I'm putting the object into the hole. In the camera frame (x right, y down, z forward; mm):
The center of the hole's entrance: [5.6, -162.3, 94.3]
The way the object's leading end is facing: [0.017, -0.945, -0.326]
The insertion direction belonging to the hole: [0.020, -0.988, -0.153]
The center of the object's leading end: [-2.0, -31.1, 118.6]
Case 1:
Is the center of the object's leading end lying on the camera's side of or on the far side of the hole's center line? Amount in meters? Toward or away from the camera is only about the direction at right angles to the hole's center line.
Far side, 0.004 m
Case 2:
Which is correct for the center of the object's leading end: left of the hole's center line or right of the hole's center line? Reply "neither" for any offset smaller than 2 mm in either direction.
Left
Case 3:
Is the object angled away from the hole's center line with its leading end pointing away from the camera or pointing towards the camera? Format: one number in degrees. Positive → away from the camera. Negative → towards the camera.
-10
